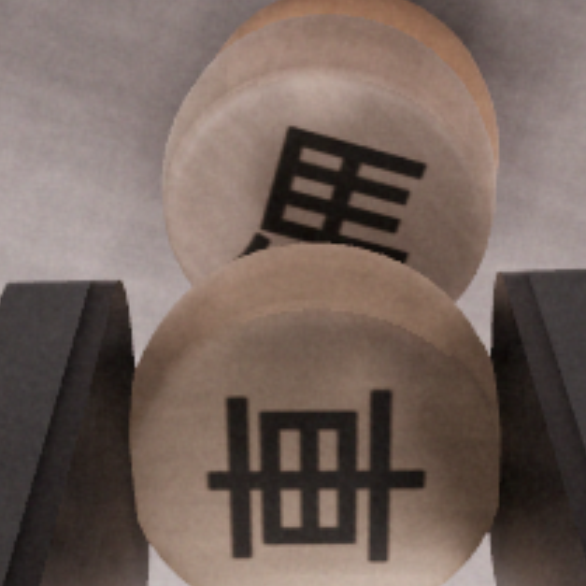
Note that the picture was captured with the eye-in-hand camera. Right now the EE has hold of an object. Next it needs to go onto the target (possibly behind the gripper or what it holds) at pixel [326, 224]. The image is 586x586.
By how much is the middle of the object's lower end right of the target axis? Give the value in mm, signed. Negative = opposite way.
0.5
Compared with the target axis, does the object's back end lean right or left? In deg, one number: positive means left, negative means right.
-3
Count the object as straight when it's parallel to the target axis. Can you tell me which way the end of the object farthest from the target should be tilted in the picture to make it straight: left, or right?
Left
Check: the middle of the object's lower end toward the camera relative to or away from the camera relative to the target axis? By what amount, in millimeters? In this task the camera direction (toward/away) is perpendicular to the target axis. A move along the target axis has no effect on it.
5.6 mm away
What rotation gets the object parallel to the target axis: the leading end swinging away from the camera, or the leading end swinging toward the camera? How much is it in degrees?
9° toward
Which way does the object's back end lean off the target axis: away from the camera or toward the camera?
Toward
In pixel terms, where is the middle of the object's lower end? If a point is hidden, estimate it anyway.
[316, 401]
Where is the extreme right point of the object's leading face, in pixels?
[491, 414]
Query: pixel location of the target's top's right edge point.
[491, 242]
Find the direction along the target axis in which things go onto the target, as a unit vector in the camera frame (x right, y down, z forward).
[0.00, -0.63, 0.77]
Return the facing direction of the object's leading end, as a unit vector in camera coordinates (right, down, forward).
[-0.07, -0.51, 0.86]
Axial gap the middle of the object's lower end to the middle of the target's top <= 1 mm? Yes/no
No
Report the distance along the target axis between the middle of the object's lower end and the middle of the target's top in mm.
14.3 mm
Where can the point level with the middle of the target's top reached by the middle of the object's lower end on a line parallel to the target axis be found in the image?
[327, 288]
